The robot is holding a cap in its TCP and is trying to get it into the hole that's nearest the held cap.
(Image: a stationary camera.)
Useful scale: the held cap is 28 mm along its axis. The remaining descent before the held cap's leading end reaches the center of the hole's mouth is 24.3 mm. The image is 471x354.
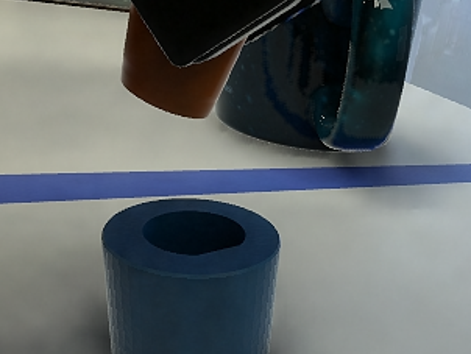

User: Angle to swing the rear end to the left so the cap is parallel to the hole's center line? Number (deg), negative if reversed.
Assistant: 17
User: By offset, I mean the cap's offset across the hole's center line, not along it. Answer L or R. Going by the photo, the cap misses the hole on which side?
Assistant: L
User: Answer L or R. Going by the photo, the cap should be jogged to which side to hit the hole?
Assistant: R
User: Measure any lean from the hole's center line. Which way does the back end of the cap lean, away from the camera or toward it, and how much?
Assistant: Toward the camera, 6 degrees.
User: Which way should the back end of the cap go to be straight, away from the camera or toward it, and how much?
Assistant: Away from the camera, 6 degrees.
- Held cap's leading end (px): (166, 96)
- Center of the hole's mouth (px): (195, 231)
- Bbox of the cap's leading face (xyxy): [119, 72, 211, 119]
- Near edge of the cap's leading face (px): (164, 111)
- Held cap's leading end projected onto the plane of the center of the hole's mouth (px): (168, 228)
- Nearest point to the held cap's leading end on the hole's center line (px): (197, 100)
